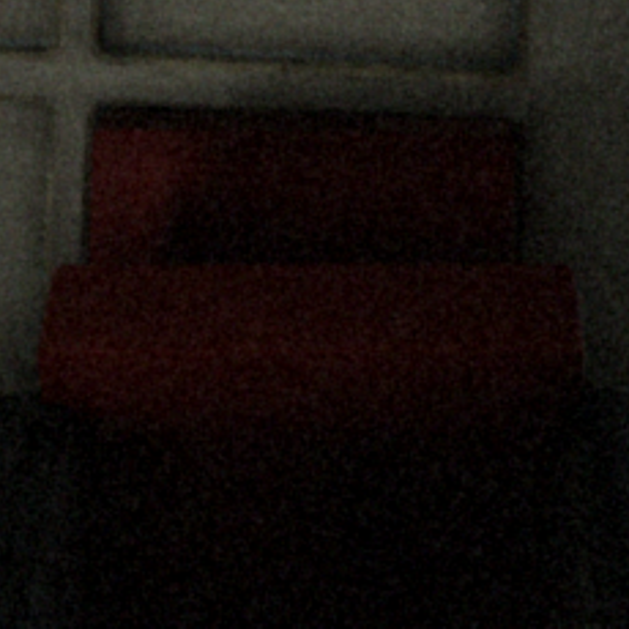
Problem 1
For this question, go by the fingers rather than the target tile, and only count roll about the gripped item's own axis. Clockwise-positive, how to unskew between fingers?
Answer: +2°
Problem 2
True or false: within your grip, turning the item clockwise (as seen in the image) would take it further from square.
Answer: False
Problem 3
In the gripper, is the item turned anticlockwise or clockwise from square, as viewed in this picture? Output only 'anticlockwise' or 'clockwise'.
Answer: anticlockwise
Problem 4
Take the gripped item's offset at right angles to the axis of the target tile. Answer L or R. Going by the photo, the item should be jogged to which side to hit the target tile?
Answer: L
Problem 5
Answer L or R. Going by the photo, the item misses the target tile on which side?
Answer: R
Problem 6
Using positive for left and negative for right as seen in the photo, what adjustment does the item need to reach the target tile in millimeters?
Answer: +1 mm
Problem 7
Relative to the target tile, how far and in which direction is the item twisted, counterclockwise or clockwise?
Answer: It's twisted 2° counterclockwise.
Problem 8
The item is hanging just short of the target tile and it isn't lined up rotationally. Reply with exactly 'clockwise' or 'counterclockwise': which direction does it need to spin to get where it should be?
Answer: clockwise
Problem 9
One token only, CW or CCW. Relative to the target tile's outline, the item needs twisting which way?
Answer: CW
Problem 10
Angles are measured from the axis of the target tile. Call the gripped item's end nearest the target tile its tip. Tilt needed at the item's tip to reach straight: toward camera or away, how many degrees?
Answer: Away, 32°
